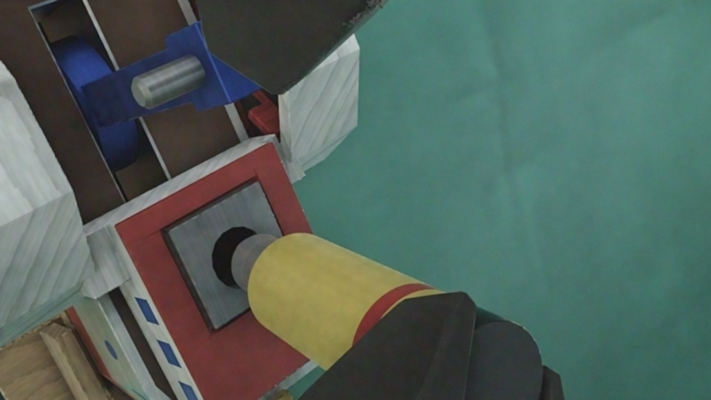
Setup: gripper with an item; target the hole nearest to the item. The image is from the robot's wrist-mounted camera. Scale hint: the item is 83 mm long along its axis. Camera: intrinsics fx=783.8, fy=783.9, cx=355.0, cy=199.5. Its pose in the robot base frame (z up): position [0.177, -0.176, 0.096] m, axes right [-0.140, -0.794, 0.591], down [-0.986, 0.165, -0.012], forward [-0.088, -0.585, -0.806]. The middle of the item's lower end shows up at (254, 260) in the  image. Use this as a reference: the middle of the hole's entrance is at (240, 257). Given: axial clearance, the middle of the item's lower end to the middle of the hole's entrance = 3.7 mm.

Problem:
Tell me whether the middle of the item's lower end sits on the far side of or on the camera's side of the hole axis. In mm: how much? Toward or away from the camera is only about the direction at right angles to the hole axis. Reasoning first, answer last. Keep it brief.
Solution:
Leading end at (254, 260), hole at (240, 257)
Gap along the axis ≈ 3.7 mm
Pushed straight in, it lands at (246, 259)
Its miss has a component of 7.0 px away from the camera
Scale that way ≈ 3.74 px/mm
Offset = 7.0 / 3.74 = 1.9 mm
Final answer: Far side, 1.9 mm
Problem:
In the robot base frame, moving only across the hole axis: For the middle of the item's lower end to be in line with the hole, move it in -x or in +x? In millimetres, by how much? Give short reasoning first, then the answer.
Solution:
Move down in the image ≈ -0.3 mm, along [-0.96, 0.29, 0.00]
Move away from the camera ≈ -1.9 mm, along [-0.29, -0.96, 0.00]
x: -0.3 × -0.96 + -1.9 × -0.29 = 0.8 mm
Final answer: +x, 0.8 mm
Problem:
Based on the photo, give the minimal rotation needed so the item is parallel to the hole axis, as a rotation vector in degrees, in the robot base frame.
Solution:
[6, 10, 0]
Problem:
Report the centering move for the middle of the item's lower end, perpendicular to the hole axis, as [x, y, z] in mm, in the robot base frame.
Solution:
[0.8, 1.7, 0.0]
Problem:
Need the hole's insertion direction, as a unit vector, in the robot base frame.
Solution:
[0.00, 0.00, -1.00]
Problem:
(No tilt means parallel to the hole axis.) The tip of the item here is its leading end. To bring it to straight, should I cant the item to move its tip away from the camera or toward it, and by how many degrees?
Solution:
Tip toward the camera, 3°
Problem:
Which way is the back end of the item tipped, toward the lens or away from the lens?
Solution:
Toward the lens
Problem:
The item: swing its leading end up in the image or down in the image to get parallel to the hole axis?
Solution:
Down
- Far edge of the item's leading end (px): (278, 262)
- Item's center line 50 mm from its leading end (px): (368, 324)
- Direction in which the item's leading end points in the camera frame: [-0.52, -0.17, 0.84]
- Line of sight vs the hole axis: 28°
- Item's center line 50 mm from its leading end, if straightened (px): (387, 273)
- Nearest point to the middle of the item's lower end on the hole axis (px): (247, 258)
